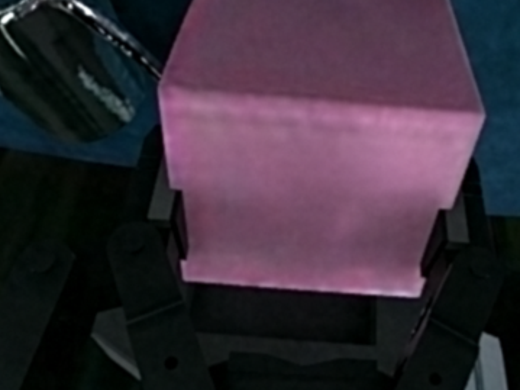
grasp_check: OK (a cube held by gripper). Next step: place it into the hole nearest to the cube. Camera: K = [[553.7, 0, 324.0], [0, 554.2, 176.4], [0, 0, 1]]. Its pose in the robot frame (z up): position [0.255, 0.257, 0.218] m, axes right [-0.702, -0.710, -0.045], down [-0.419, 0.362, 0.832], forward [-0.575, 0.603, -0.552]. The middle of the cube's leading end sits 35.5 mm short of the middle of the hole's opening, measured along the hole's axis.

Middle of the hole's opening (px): (286, 251)
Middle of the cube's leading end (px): (306, 205)
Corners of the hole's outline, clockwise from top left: (210, 170), (375, 184), (376, 346), (179, 331)
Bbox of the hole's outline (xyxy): [179, 170, 376, 346]
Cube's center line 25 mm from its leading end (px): (312, 150)
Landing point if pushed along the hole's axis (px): (301, 251)
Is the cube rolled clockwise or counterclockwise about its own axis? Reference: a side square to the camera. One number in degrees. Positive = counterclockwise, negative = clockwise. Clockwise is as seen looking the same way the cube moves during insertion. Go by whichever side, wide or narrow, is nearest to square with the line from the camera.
2.7
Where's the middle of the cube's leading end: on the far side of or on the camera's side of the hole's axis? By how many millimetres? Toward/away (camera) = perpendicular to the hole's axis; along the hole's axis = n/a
0.5 mm to the far side
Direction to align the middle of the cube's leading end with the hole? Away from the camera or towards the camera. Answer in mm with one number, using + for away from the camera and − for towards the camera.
-0.5
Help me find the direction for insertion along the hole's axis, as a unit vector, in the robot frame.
[-0.64, 0.76, 0.00]
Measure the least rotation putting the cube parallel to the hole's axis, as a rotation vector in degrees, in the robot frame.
[-10, -8, 0]
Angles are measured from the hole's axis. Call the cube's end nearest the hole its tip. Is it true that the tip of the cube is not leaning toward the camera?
No
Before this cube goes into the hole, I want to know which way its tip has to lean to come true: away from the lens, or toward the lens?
Away from the lens
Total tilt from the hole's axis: 12.6°
